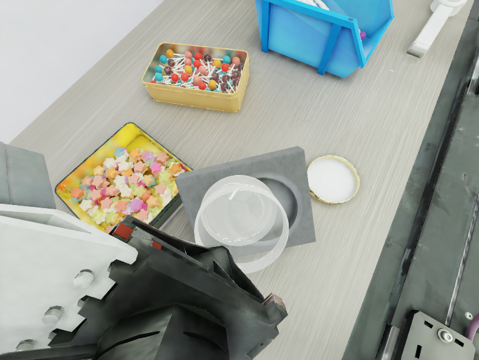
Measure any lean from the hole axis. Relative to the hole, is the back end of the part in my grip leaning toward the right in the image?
Yes
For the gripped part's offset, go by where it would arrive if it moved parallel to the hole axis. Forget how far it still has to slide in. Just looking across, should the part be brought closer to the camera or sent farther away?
farther away
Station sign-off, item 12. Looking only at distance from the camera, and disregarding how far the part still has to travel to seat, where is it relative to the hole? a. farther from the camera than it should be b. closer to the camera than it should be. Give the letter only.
b
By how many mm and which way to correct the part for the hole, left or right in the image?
26.2 mm right
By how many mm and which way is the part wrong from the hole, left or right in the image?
26.2 mm left
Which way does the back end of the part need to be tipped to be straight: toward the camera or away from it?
The back end needs to be tipped away from the camera.
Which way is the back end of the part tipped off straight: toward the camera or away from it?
The back end is tipped toward the camera.
